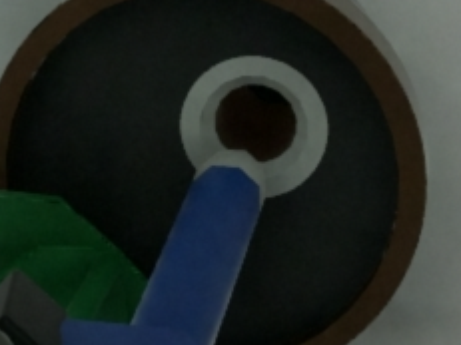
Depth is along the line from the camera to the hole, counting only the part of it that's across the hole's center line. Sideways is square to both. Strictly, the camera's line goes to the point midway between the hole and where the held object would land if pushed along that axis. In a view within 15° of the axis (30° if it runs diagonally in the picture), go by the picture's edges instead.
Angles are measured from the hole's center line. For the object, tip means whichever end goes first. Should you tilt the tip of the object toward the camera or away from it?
away

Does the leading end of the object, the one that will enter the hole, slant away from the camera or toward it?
toward

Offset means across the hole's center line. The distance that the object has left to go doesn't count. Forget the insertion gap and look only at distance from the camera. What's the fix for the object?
Move it toward the camera.

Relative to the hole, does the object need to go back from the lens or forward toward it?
Forward toward the lens, 7.3 mm.

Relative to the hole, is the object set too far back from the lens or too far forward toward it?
Too far back from the lens, 7.3 mm.
